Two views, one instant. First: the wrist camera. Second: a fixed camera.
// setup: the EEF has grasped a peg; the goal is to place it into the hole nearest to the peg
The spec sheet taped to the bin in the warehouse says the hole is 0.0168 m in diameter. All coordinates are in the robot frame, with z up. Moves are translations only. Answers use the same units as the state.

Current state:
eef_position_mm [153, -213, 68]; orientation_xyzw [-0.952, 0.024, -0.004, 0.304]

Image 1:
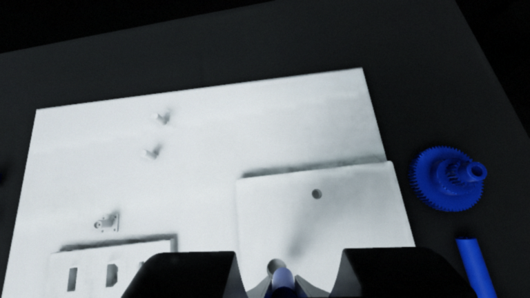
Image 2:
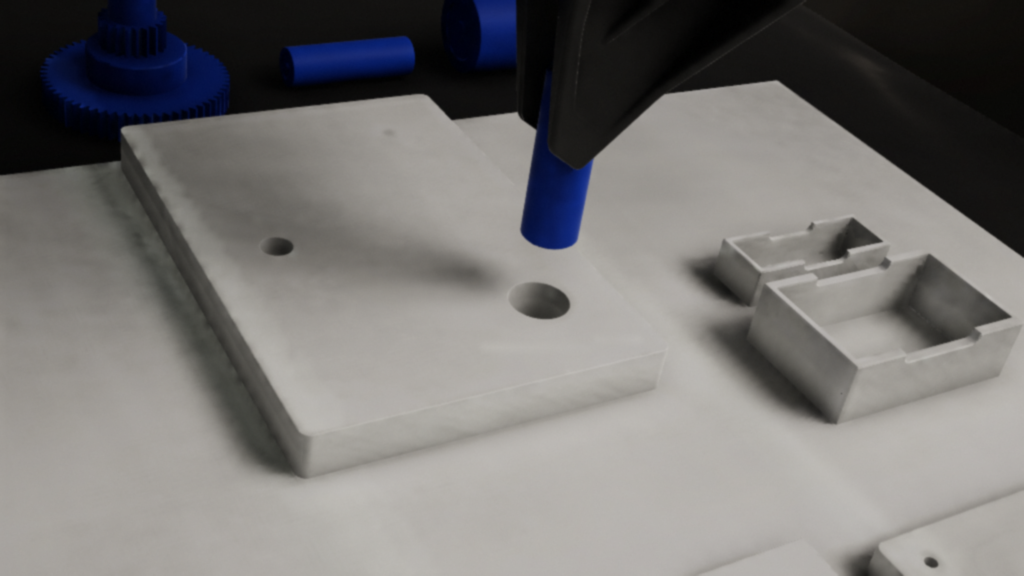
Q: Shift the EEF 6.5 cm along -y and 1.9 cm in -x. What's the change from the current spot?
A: [-19, -65, 0]

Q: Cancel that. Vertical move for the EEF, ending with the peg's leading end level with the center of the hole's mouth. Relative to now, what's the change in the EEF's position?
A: [0, 0, -18]
